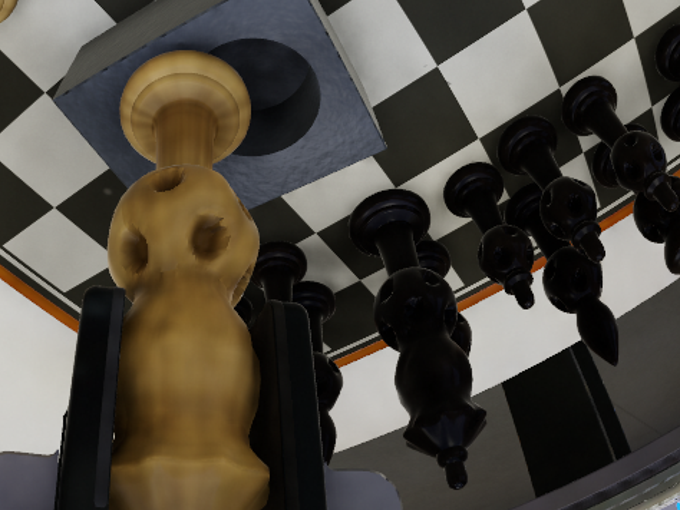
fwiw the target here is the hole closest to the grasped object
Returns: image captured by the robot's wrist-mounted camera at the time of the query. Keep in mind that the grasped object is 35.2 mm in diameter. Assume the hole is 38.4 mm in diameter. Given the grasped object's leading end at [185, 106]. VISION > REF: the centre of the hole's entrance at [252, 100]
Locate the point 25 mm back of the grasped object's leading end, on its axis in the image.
[185, 160]
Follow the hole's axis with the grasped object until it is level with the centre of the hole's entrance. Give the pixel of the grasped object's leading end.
[186, 97]
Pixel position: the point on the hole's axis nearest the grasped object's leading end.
[252, 109]
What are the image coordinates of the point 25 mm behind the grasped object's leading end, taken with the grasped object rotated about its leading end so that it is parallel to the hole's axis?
[177, 161]
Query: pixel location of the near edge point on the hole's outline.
[257, 38]
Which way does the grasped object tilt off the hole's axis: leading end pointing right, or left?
Left
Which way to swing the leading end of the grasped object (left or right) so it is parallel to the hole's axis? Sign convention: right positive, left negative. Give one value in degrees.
+4.3
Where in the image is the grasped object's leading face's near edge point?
[186, 48]
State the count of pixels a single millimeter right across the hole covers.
3.6
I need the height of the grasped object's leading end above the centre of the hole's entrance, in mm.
4.7
